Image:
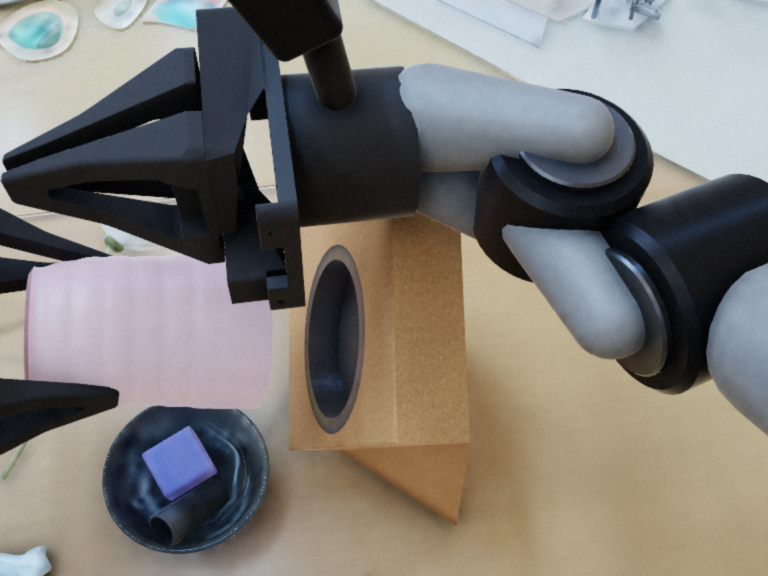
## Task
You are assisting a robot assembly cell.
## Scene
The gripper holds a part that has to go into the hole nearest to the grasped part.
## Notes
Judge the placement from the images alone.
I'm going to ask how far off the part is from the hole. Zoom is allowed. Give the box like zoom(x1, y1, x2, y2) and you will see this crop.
zoom(0, 110, 460, 570)
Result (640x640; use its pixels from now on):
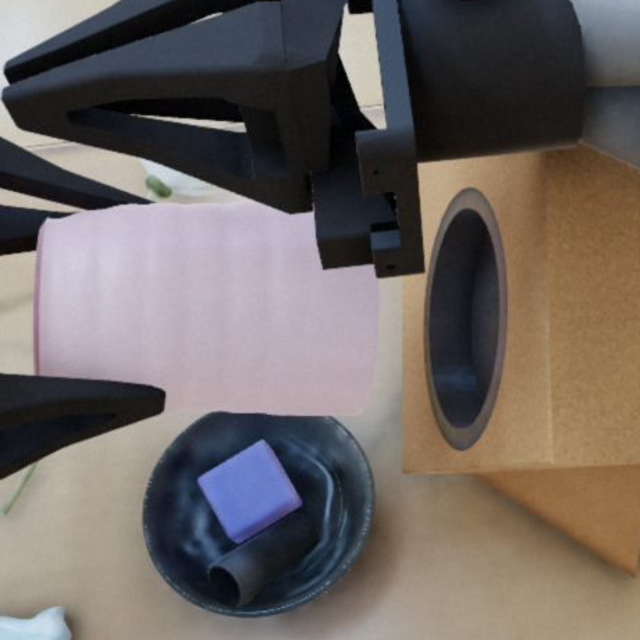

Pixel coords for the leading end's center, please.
(358, 304)

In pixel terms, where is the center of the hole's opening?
(461, 318)

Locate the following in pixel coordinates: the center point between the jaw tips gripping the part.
(163, 304)

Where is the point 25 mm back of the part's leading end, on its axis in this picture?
(285, 304)

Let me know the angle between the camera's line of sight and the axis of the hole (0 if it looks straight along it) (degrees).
72

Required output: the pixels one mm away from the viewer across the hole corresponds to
0.9

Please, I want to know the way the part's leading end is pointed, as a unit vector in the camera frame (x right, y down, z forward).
[0.94, 0.02, 0.33]

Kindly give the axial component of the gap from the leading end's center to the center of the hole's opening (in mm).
35.5

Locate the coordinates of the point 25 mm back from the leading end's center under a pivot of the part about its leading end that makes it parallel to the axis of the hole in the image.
(286, 301)

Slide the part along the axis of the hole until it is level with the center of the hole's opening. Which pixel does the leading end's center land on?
(454, 307)

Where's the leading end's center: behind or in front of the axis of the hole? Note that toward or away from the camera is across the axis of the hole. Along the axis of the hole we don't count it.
behind

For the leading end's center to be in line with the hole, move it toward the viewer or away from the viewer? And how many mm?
8.8 mm toward

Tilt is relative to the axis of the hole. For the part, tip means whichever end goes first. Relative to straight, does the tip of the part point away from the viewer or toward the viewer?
toward

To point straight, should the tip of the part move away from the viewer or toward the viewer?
away

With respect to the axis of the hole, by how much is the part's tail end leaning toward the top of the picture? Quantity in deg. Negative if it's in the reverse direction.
-2

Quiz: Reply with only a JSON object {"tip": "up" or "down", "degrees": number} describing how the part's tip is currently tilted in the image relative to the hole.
{"tip": "up", "degrees": 2}

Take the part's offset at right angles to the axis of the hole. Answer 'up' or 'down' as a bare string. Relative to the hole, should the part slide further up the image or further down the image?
down

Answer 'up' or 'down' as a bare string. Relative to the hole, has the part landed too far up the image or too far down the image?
up
